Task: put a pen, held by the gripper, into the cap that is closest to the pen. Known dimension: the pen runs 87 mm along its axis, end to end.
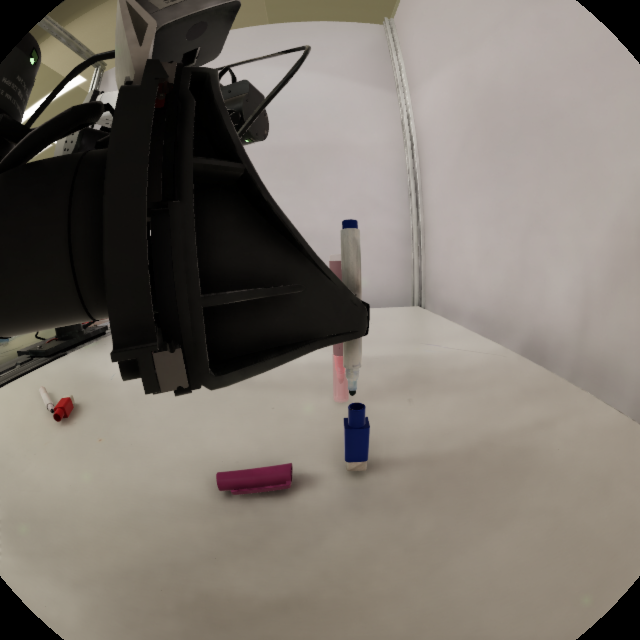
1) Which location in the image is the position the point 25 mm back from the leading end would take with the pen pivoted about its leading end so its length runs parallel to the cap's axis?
(352, 349)
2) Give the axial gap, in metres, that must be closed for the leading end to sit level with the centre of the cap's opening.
0.0052 m
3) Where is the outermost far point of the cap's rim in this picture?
(356, 403)
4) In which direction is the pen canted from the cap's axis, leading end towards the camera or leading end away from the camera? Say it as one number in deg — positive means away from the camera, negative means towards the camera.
-5
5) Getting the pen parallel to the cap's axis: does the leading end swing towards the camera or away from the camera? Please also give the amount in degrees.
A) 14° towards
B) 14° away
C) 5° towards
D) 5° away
D
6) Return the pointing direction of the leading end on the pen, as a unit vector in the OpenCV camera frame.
[0.03, 0.99, 0.12]
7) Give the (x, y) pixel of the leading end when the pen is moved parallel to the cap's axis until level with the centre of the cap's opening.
(352, 404)
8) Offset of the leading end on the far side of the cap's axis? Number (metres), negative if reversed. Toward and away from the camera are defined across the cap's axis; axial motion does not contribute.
+0.0023
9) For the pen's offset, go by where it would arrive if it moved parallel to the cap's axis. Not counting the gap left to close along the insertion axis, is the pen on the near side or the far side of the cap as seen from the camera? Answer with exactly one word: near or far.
far
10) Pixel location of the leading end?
(352, 395)
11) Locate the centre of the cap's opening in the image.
(356, 406)
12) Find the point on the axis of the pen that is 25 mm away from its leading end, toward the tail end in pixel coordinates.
(352, 348)
